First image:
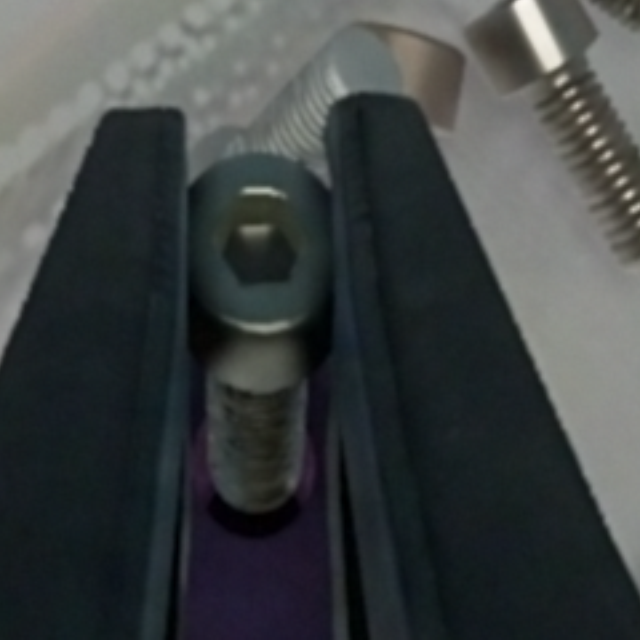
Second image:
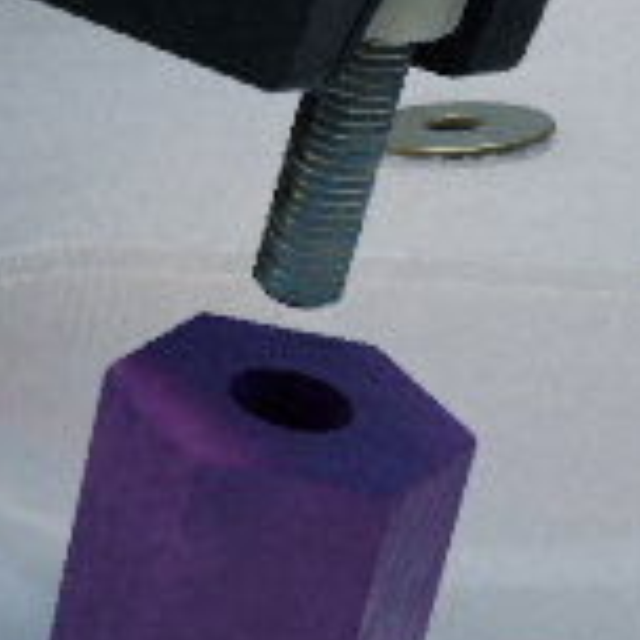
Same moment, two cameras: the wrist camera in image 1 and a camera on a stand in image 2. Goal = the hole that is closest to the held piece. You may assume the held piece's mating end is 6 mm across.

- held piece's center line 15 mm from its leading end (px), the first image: [257, 345]
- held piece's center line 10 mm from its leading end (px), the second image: [332, 158]
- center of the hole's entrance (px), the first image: [252, 463]
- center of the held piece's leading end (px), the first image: [255, 460]
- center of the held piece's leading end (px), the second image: [295, 290]
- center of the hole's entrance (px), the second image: [291, 399]
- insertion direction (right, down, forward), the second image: [-0.12, 0.91, 0.39]
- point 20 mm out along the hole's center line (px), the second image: [356, 124]
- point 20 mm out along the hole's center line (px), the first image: [250, 345]
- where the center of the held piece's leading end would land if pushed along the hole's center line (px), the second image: [272, 385]
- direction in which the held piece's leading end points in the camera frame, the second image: [-0.14, 0.88, 0.46]
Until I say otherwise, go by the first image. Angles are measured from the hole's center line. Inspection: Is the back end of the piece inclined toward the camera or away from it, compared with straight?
The back end is inclined 4.8° away from the camera.
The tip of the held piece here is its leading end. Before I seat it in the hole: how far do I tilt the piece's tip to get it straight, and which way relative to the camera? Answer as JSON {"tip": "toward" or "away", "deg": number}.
{"tip": "away", "deg": 4.8}
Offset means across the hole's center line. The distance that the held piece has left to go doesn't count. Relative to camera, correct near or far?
Far
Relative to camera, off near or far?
Near
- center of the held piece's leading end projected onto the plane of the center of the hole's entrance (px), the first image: [255, 498]
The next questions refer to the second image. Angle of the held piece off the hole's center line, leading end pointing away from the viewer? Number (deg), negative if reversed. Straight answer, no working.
4.4
